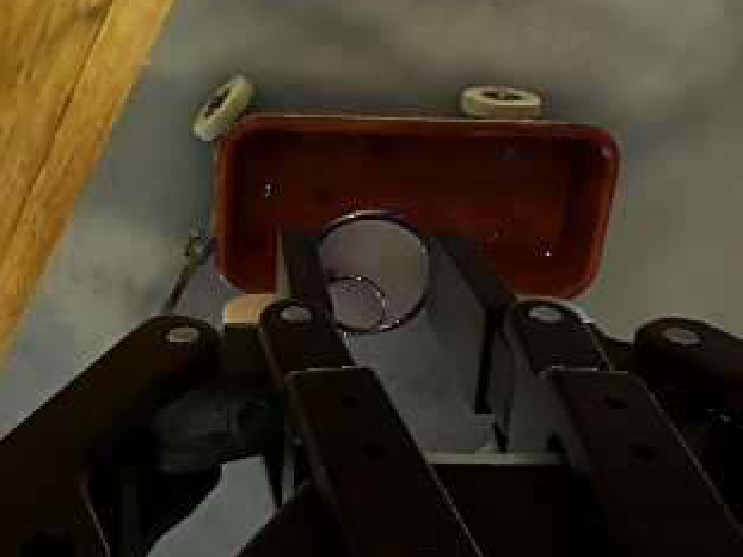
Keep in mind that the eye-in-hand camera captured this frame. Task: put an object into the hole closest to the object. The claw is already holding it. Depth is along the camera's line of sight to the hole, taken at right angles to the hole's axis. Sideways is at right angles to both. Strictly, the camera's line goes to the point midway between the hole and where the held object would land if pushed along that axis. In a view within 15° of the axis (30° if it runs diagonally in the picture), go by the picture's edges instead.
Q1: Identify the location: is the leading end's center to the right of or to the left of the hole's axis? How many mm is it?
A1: 16.2 mm left
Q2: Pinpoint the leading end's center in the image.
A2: (362, 271)
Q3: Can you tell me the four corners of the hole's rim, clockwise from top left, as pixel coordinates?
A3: (229, 128), (616, 138), (584, 295), (225, 286)
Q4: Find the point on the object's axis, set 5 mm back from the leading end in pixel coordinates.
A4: (366, 283)
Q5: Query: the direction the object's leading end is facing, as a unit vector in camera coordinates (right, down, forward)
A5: [0.00, -0.38, 0.93]
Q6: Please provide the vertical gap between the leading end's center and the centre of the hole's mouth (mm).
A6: 27.9
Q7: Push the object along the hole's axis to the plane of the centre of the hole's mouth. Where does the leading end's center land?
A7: (345, 219)
